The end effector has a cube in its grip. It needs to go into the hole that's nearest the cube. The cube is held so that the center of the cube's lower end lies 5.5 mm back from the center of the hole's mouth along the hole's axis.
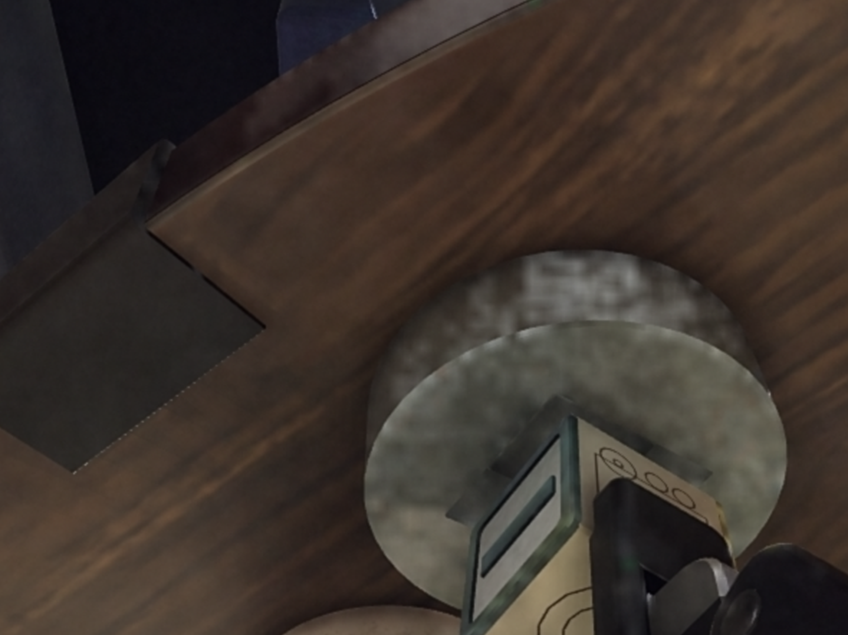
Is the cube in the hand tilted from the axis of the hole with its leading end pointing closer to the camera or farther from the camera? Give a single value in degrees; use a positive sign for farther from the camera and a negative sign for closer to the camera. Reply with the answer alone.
11

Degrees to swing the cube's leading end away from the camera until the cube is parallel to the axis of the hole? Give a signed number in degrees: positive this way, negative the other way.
-11

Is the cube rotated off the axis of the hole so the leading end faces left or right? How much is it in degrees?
4° right

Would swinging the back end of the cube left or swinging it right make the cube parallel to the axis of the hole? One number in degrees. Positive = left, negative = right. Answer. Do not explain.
-4

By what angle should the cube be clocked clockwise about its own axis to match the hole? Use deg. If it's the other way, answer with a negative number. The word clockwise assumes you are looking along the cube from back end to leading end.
1
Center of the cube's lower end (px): [594, 516]
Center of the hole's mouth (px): [578, 494]
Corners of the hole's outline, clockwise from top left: [554, 392], [714, 472], [599, 580], [443, 516]
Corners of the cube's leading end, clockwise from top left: [569, 409], [722, 500], [617, 611], [469, 530]
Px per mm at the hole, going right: 5.8
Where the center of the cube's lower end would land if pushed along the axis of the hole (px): [590, 492]
